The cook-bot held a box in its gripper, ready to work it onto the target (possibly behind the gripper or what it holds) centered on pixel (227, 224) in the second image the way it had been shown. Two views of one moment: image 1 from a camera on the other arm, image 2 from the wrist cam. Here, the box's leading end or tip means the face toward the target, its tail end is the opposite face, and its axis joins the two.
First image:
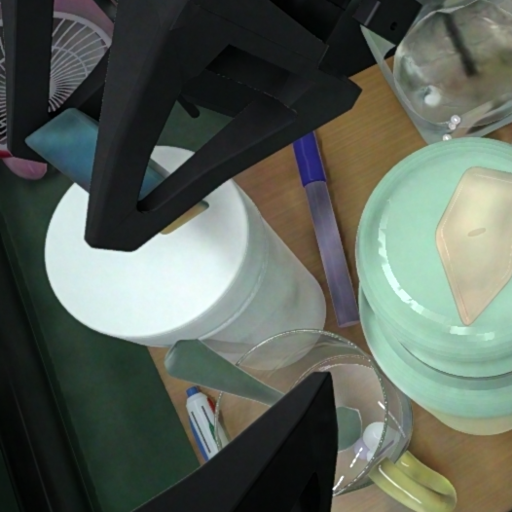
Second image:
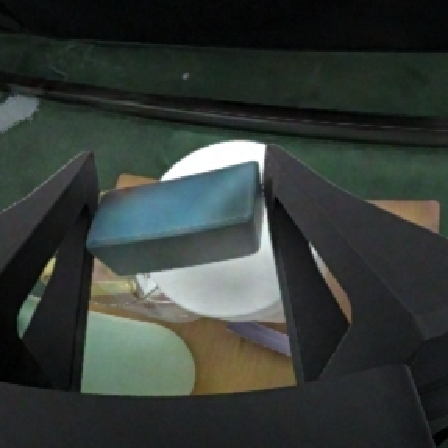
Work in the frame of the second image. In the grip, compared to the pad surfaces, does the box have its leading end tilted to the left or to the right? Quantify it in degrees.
right, 11°
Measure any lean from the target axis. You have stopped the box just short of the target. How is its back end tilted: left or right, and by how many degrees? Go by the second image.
Right, 6°
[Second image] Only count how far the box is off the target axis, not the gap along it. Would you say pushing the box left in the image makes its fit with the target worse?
Yes
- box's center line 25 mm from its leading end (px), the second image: [171, 206]
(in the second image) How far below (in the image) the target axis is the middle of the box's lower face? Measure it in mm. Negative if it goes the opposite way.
14.0
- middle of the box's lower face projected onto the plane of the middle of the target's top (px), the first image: [183, 216]
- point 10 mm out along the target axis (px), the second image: [220, 217]
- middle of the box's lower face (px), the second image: [191, 241]
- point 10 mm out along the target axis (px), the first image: [134, 230]
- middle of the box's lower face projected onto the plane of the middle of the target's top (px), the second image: [219, 261]
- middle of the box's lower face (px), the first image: [145, 187]
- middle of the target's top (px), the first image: [146, 237]
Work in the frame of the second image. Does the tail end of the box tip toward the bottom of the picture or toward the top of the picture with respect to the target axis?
up
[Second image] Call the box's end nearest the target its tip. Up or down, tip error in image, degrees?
Down 7°
